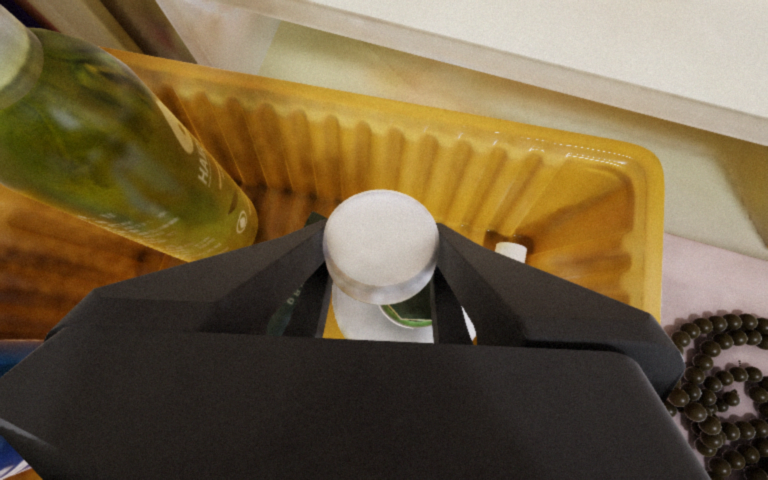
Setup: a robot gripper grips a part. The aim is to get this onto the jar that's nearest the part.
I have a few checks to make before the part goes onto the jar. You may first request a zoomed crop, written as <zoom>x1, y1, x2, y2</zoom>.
<zoom>230, 140, 500, 410</zoom>
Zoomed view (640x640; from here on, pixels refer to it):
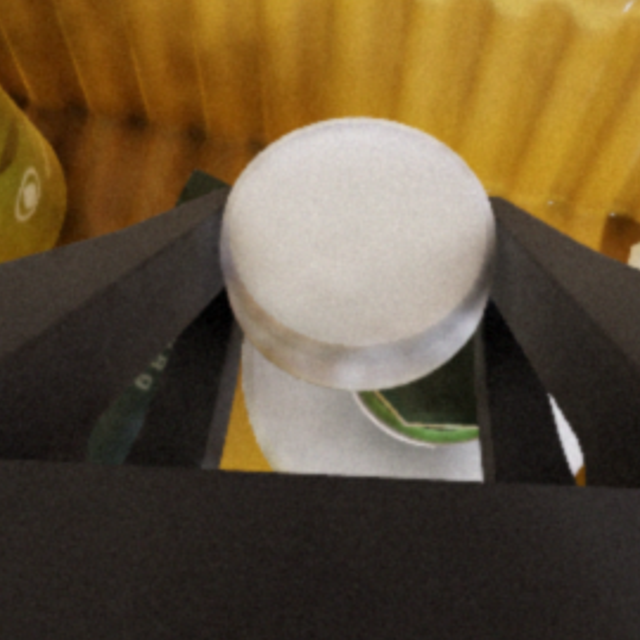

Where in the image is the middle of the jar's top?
[448, 332]

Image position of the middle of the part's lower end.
[358, 266]

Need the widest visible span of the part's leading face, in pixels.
264 px

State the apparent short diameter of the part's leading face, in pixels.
232 px

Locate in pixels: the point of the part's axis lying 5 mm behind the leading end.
[358, 245]

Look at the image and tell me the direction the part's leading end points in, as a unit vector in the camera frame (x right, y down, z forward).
[-0.01, 0.51, 0.86]

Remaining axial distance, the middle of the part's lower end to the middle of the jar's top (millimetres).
Unclear from nearly end-on: probably 13 to 26 mm. A side view would settle it.

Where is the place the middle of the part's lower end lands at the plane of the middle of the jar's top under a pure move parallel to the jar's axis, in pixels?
[358, 292]

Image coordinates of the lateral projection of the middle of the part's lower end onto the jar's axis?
[459, 311]

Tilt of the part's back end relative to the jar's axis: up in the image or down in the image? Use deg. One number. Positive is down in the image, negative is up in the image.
-16

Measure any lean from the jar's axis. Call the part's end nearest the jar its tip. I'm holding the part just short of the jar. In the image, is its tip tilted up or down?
Down

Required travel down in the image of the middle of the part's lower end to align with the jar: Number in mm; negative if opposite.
6

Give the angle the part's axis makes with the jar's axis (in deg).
16°

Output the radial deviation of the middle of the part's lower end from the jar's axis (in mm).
13 mm
